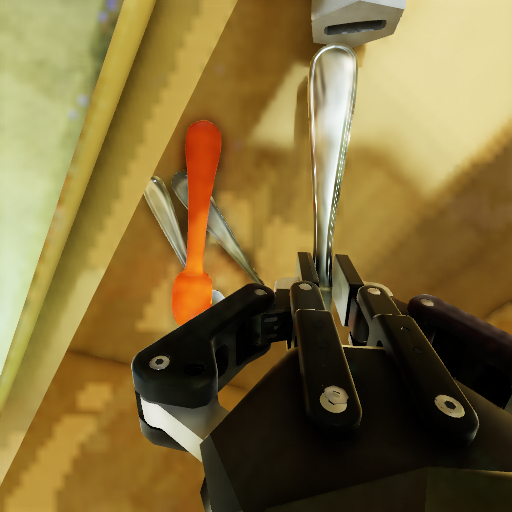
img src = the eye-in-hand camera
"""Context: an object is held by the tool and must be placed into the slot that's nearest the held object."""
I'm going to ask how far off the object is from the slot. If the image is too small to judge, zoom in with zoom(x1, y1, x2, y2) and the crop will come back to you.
zoom(212, 0, 512, 300)
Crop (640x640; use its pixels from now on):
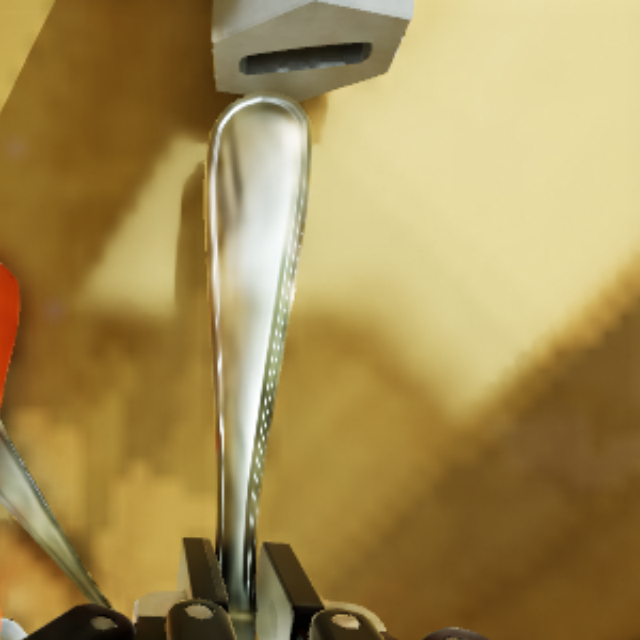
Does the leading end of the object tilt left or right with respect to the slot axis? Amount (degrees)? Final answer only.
right, 0.9°
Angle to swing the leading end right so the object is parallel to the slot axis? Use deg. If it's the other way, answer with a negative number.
-0.9
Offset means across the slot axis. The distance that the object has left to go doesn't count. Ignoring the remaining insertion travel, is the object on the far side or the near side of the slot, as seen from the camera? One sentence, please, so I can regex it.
It is on the far side.
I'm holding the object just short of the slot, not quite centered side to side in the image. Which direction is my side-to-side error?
Leftward.
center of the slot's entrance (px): [304, 59]
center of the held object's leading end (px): [261, 96]
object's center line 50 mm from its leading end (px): [247, 338]
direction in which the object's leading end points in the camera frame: [0.01, -0.98, -0.22]
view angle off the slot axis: 66.7°
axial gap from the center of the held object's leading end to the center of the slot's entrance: 3.2 mm
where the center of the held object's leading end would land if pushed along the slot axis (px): [262, 80]
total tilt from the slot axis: 0.9°
